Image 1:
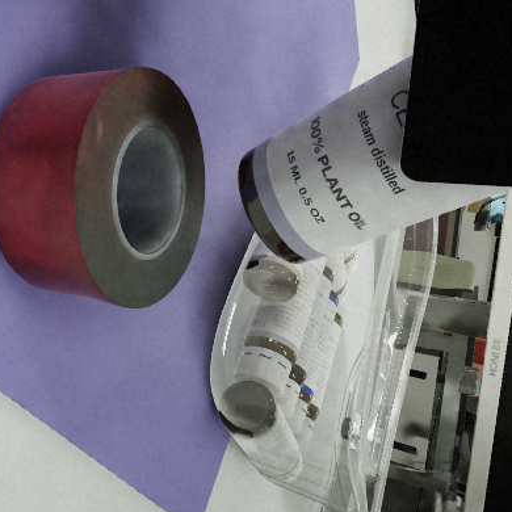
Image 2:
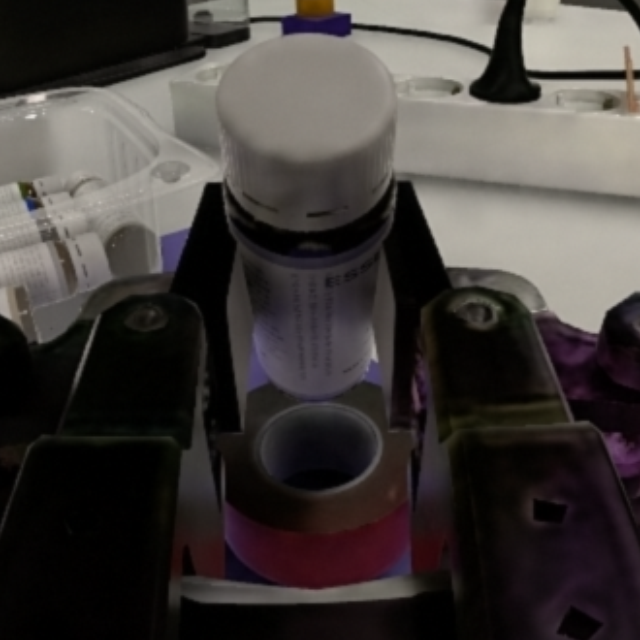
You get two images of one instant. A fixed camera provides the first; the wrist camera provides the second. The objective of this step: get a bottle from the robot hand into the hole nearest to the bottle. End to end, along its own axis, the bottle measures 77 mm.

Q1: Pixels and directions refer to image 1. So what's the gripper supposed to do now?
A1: Swing the bottle's rear end 26.4° toward the bottom of the picture and 9.5° to the far side, pivoting on its leading end. Move the bottle 0.0023 m toward the top of the picture. Then slide it straight in.
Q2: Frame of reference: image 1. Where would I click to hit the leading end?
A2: [273, 208]
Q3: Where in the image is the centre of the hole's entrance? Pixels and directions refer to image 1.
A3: [152, 191]
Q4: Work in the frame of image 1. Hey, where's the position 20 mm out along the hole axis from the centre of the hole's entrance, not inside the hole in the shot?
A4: [239, 194]
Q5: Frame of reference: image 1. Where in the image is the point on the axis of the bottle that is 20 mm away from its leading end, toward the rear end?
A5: [380, 158]
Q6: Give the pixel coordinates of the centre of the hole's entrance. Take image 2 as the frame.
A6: [318, 445]
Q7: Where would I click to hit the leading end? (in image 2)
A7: [315, 353]
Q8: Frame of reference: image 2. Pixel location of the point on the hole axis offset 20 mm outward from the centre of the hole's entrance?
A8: [315, 383]
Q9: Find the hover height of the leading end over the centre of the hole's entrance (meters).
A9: 0.0266 m
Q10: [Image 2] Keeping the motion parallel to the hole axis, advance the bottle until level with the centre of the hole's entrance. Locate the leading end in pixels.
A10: [319, 438]
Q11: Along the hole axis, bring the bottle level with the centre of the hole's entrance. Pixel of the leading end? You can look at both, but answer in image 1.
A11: [152, 201]
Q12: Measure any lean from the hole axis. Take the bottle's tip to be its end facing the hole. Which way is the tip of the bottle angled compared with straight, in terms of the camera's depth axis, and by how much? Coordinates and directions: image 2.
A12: Away from the camera, 28.0°
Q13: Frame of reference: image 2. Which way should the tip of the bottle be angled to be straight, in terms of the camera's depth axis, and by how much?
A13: Toward the camera, 28.0°
